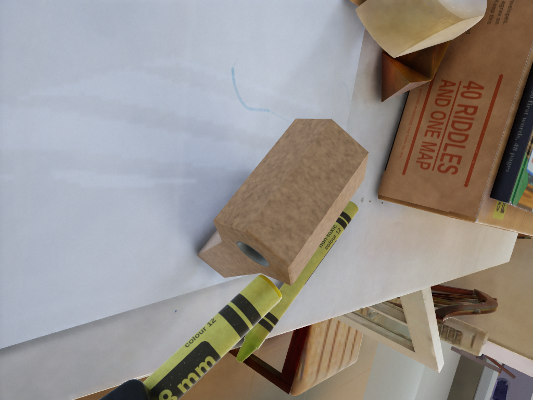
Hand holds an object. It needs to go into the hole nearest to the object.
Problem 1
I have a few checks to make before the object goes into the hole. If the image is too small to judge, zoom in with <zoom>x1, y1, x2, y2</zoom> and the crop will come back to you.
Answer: <zoom>170, 180, 380, 390</zoom>
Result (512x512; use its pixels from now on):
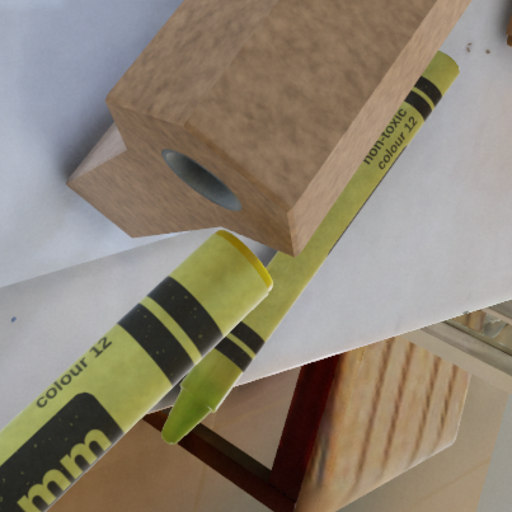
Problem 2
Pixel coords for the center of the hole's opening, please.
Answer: x=201, y=180
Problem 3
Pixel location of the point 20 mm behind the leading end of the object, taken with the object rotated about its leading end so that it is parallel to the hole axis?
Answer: x=124, y=432
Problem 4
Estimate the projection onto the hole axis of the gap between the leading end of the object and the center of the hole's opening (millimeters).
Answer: 4
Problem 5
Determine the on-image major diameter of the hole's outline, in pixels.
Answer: 86
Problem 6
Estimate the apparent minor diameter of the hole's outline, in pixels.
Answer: 21
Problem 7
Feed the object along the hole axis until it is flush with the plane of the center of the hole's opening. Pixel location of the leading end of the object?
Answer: x=267, y=228
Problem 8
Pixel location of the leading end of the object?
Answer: x=246, y=257
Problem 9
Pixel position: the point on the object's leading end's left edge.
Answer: x=219, y=227
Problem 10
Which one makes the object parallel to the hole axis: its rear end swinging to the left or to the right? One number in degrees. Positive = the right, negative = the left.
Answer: 11
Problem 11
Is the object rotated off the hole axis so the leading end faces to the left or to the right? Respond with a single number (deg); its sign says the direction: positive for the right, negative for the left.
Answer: 11
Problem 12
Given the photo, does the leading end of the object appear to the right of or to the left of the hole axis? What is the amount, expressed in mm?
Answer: 8 mm right
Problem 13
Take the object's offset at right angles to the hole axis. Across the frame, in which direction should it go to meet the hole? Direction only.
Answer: left
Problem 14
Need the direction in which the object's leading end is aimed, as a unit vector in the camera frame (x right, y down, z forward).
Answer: [0.72, -0.61, 0.34]
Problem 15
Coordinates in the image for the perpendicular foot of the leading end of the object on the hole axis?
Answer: x=180, y=208
